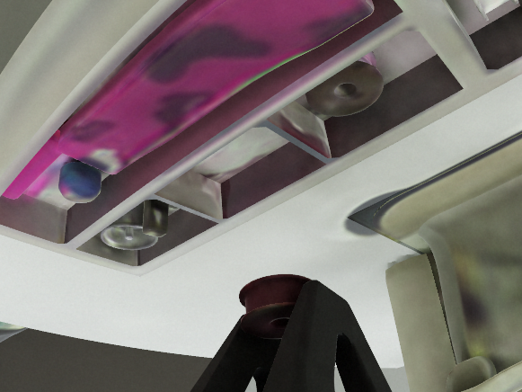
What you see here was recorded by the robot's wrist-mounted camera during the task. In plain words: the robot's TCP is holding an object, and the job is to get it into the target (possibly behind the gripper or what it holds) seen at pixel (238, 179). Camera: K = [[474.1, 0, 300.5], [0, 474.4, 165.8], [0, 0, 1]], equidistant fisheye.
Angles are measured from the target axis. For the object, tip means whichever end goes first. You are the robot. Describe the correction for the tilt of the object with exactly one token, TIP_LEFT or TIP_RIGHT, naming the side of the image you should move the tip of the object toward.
TIP_LEFT

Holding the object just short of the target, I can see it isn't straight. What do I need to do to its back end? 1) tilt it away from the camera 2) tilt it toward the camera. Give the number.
1

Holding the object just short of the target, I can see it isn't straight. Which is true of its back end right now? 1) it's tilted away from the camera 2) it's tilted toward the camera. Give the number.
2

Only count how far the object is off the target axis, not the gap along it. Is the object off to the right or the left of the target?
It's off to the right.
